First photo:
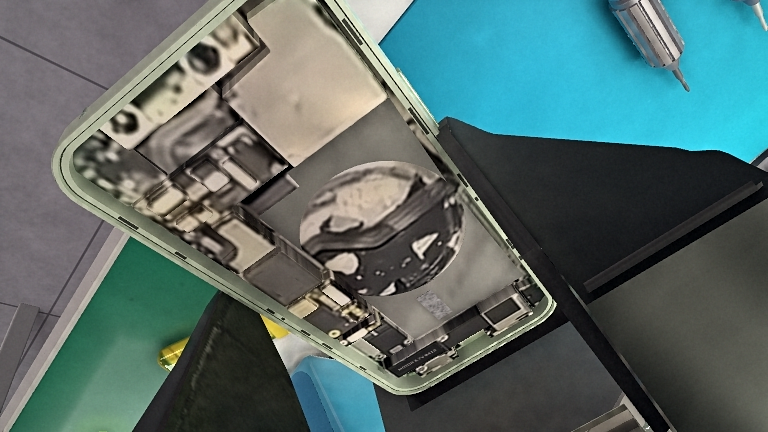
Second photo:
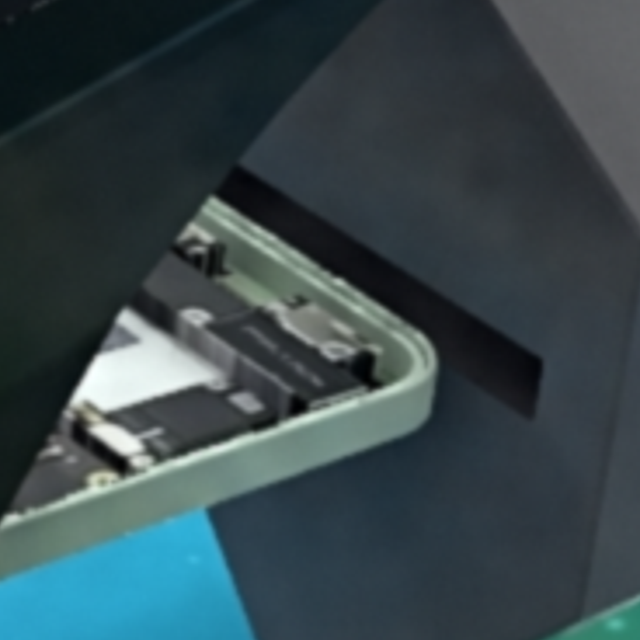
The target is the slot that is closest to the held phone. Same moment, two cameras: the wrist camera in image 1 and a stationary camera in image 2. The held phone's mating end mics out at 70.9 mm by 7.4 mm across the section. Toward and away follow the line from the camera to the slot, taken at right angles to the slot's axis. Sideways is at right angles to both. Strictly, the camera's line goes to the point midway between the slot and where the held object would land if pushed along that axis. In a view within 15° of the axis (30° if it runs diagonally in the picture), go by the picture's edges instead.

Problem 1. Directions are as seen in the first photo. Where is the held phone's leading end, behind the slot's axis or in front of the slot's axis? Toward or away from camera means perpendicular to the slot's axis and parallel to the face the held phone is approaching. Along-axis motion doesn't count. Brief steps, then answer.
The first photo: leading end at (478, 349), slot at (483, 357)
The second photo: leading end at (292, 272), slot at (356, 273)
Let g be the gap along the axis, d the offset away from the first photo's camera, and s the offset downward in the first photo
s ≈ -0.5 mm
In the first photo it looks 3.3 mm out along the axis: 0.53 g + 0.85 d = 3.3
In the second photo it looks 8.0 mm out along the axis: 0.8 g + 0.18 d - 0.58 s = 8.0
Solving: g = 10.2 mm, d = -2.5 mm
Answer: in front
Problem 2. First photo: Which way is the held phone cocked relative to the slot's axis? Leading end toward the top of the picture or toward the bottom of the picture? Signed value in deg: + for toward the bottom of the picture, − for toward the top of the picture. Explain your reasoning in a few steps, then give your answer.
Leading end at (478, 349)
50 mm back along its center line: (411, 289)
If it were straight, that would be at (413, 286)
The difference has a component of 3.3 px toward the bottom of the picture
At about 3.19 px/mm, that's 3.3 / 3.19 = 1.0 mm
Its rear end leans asin(1.0 / 50) = 1° that way, so its leading end points toward the top of the picture
Answer: -1
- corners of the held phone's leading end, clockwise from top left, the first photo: (412, 378), (541, 302), (550, 318), (417, 395)
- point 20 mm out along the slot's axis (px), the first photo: (462, 336)
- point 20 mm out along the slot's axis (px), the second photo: (238, 307)
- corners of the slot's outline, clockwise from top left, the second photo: (193, 135), (543, 360), (533, 423), (188, 195)
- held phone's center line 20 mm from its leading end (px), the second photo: (171, 306)
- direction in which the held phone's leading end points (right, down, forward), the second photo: [0.61, -0.27, 0.74]
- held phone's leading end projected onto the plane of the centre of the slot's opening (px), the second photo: (351, 255)
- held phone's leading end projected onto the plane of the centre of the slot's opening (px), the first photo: (488, 360)
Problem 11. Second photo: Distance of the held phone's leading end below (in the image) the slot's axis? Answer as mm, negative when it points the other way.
-2.5
